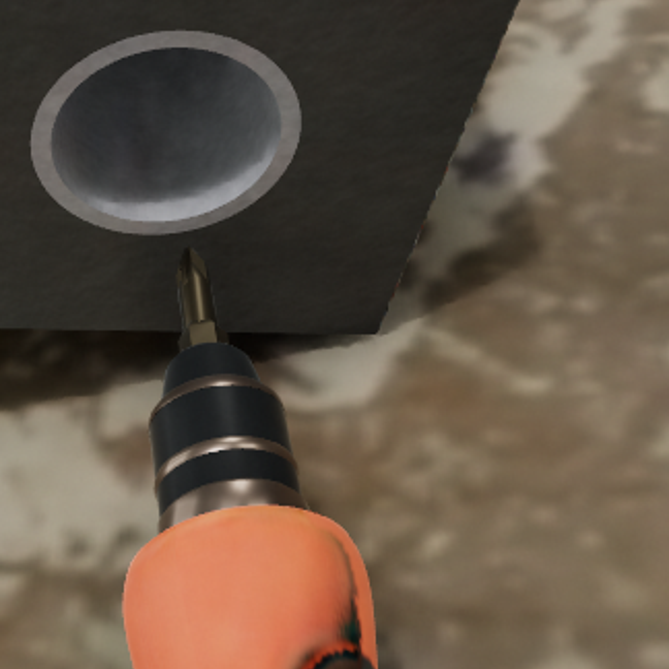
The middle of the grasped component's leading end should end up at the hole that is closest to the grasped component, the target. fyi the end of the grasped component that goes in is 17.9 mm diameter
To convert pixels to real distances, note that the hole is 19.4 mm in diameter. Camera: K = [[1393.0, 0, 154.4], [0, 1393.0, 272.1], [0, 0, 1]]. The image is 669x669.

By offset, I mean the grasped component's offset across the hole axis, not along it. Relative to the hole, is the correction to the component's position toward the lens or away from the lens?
Toward the lens

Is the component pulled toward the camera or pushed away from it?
pushed
